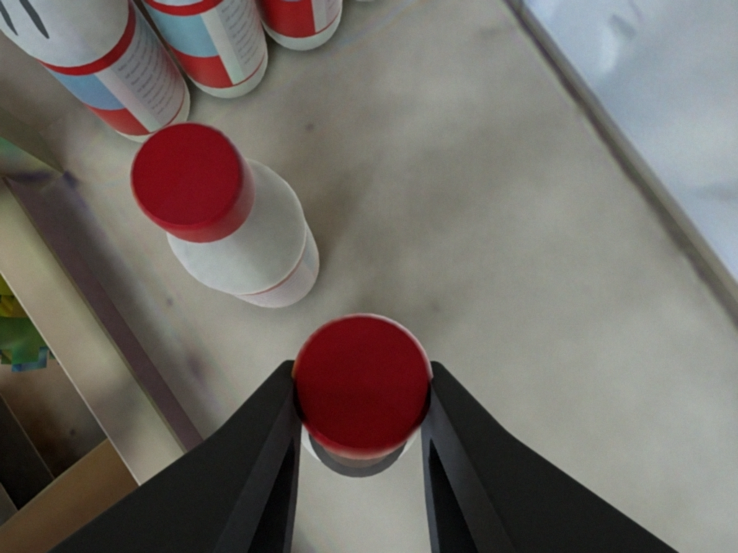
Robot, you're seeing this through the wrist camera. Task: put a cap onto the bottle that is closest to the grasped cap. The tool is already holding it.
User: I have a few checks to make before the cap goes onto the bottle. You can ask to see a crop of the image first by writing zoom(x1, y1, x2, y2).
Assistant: zoom(230, 220, 500, 490)
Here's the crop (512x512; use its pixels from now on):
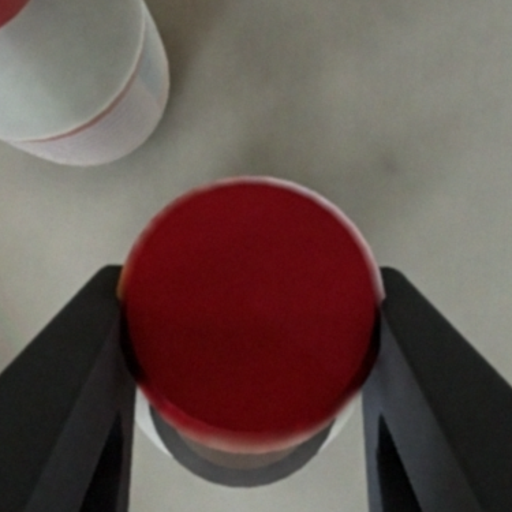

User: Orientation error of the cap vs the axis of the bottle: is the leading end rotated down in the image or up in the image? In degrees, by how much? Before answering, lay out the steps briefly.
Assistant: Leading end at (249, 324)
10 mm back along its center line: (250, 310)
If it were straight, that would be at (250, 333)
The difference has a component of 22.2 px up in the image
At about 10.9 px/mm, that's 22.2 / 10.9 = 2.0 mm
Its back end leans asin(2.0 / 10) = 12° that way, so its leading end points down in the image
Final answer: down, 12°

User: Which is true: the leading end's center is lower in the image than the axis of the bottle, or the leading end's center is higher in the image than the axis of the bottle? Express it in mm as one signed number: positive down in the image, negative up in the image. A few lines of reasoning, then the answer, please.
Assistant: Leading end at (249, 324), bottle at (243, 388)
Gap along the axis ≈ 9.5 mm
Pushed straight on, it lands at (248, 317)
Its miss has a component of 70.5 px up in the image
Scale that way ≈ 9.28 px/mm
Offset = 70.5 / 9.28 = 7.6 mm
Final answer: -7.6

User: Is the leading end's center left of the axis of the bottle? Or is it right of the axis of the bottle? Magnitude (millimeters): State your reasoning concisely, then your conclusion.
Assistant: Leading end at (249, 324), bottle at (243, 388)
Gap along the axis ≈ 9.5 mm
Pushed straight on, it lands at (248, 317)
Its miss has a component of 4.8 px right
Scale that way ≈ 9.12 px/mm
Offset = 4.8 / 9.12 = 0.5 mm
Final answer: right, 0.5 mm
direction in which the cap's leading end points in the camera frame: [-0.02, 0.31, 0.95]
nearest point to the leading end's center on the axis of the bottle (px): (244, 400)
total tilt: 12°
